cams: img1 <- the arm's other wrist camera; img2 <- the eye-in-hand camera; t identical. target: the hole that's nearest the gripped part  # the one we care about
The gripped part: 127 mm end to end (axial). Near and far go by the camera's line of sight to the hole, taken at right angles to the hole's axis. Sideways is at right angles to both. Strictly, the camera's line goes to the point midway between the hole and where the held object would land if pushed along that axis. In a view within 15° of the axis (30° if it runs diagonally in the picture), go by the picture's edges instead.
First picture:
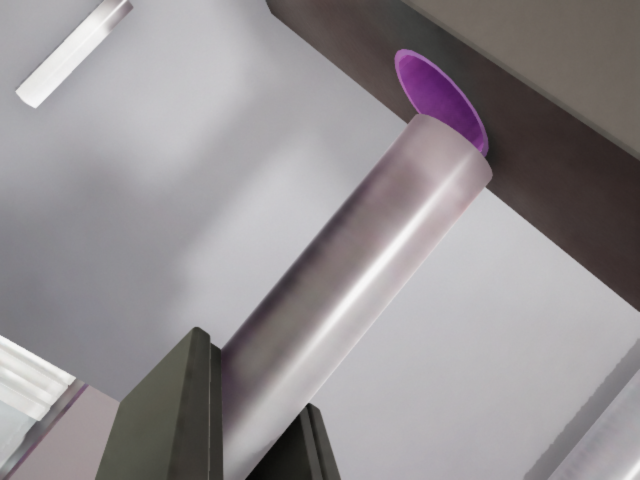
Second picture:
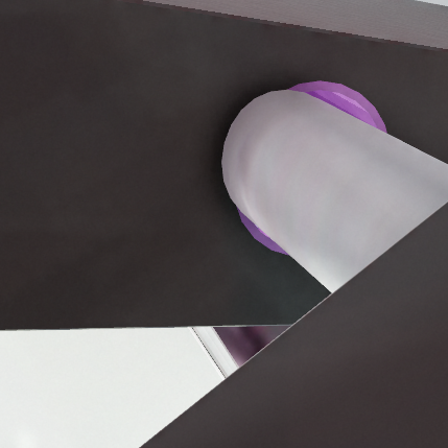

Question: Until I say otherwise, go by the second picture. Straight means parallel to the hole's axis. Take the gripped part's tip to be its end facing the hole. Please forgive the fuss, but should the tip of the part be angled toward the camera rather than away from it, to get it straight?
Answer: Yes
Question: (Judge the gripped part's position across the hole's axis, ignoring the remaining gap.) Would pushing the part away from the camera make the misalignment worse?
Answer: No
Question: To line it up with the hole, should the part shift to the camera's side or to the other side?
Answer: the other side
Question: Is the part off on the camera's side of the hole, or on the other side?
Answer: the camera's side
